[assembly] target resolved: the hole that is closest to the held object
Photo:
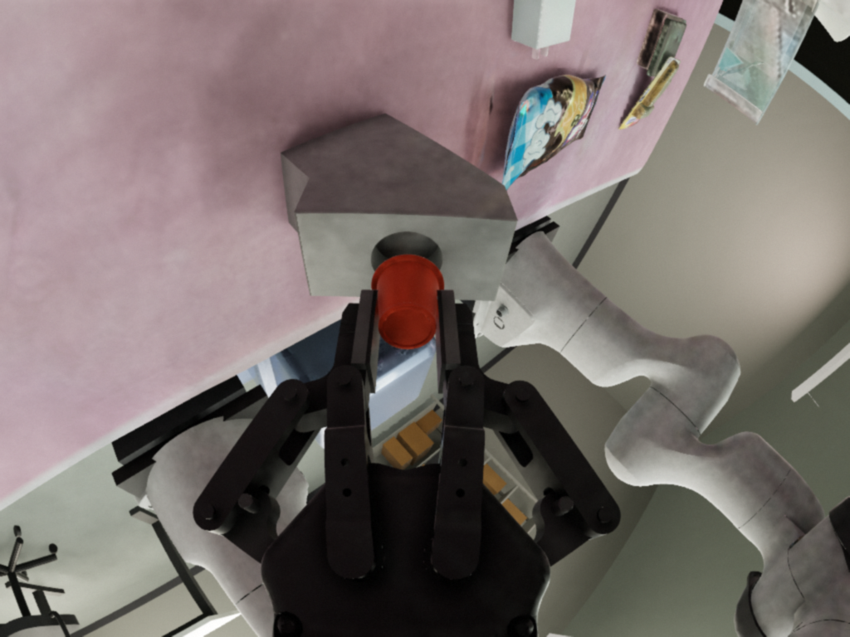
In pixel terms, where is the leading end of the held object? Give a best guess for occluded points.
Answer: (407, 285)
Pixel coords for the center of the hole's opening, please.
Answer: (406, 260)
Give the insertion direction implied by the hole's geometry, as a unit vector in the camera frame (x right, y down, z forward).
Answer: [-0.03, -0.76, 0.65]
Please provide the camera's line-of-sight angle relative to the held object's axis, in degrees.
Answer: 34
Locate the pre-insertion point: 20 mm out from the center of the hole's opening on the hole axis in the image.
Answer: (406, 291)
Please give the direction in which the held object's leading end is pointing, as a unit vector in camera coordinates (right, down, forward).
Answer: [-0.03, -0.63, 0.78]
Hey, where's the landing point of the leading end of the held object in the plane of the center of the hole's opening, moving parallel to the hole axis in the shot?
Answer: (408, 261)
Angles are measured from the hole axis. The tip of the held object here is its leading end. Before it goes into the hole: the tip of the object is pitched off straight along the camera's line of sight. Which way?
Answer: Away from the lens
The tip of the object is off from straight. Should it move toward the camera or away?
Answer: toward
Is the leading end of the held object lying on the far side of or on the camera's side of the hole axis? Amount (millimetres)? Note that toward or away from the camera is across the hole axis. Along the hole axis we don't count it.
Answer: 0.3 mm to the far side
